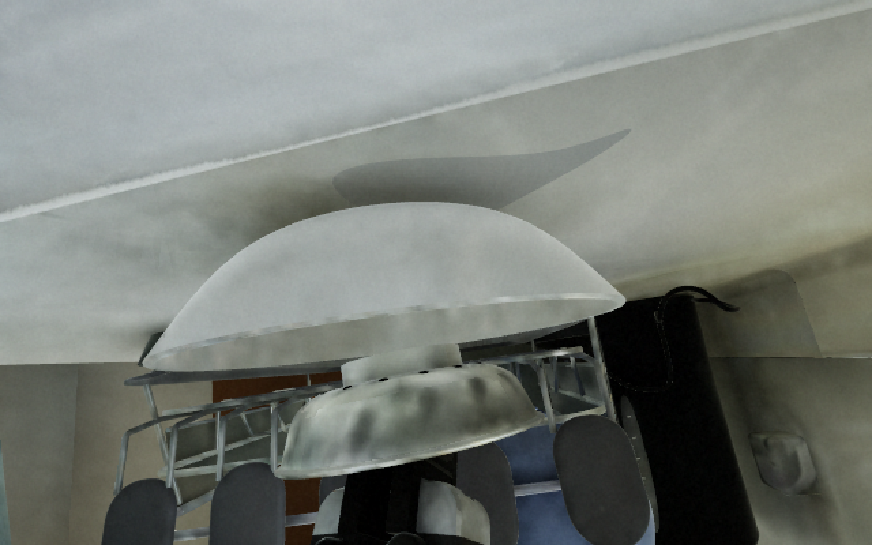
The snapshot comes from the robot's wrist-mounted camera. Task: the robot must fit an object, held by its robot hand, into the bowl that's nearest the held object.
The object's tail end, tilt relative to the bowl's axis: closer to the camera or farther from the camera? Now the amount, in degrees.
closer, 4°
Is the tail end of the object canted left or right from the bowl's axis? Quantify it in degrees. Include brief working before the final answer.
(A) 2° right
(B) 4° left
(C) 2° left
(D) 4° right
Leading end at [400, 356]
20 mm back along its center line: [411, 421]
If it were straight, that would be at [408, 421]
The difference has a component of 2.3 px right
At about 3.23 px/mm, that's 2.3 / 3.23 = 0.7 mm
Its tail end leans asin(0.7 / 20) = 2° that way, so its leading end points left
Answer: A
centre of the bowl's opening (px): [399, 340]
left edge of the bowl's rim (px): [188, 370]
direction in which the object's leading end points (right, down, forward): [-0.19, -0.94, 0.28]
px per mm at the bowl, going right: 3.1
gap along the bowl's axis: 5.3 mm
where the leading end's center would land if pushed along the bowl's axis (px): [398, 340]
